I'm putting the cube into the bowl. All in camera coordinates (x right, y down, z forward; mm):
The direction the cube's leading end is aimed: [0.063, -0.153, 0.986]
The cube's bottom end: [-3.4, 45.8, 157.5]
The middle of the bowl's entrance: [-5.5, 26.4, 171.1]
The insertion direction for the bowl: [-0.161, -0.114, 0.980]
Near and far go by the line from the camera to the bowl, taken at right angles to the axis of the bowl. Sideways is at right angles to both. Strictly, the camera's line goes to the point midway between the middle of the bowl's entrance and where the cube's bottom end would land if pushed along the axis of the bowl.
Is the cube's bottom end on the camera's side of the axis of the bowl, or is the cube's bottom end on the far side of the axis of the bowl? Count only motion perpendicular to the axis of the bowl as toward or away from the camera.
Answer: Far side
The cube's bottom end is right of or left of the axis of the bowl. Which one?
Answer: Left
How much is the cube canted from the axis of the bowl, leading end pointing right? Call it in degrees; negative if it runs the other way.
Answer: 12.8
